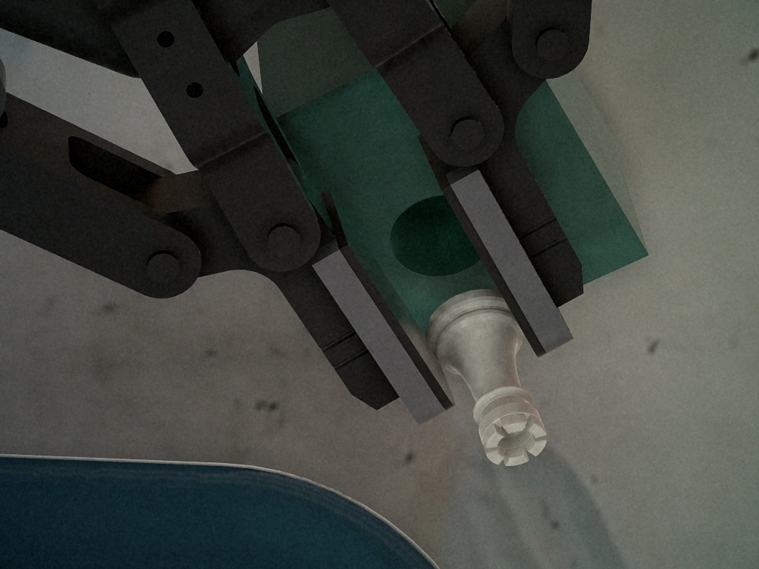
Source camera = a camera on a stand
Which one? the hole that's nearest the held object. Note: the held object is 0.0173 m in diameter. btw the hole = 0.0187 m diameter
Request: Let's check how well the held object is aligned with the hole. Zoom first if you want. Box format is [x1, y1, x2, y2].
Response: [240, 20, 700, 480]
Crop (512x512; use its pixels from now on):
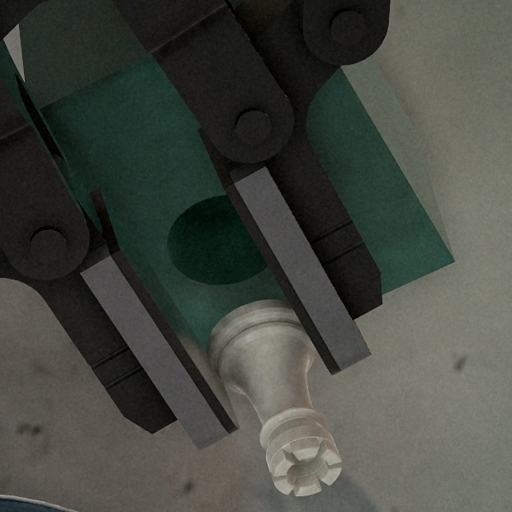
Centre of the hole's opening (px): [224, 240]
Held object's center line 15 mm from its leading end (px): [283, 405]
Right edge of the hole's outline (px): [281, 229]
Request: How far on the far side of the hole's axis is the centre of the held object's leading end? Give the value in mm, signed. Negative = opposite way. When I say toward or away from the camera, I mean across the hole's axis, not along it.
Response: 2
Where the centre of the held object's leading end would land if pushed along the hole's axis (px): [240, 246]
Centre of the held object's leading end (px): [259, 337]
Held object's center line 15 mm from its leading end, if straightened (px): [272, 403]
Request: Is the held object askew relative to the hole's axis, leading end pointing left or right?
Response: Left
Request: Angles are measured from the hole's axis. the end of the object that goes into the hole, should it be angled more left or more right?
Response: right
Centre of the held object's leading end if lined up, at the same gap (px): [242, 331]
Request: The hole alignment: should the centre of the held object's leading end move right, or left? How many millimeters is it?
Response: 2 mm left
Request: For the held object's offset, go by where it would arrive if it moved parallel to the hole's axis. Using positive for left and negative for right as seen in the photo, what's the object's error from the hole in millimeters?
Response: -2 mm
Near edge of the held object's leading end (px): [251, 298]
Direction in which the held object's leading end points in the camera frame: [-0.22, -0.68, 0.70]
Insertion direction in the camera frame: [-0.10, -0.65, 0.75]
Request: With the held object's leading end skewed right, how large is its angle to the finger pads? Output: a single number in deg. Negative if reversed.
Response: 4
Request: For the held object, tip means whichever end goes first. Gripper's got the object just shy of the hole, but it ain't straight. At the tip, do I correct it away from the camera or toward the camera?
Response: Away
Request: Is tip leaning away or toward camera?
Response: toward
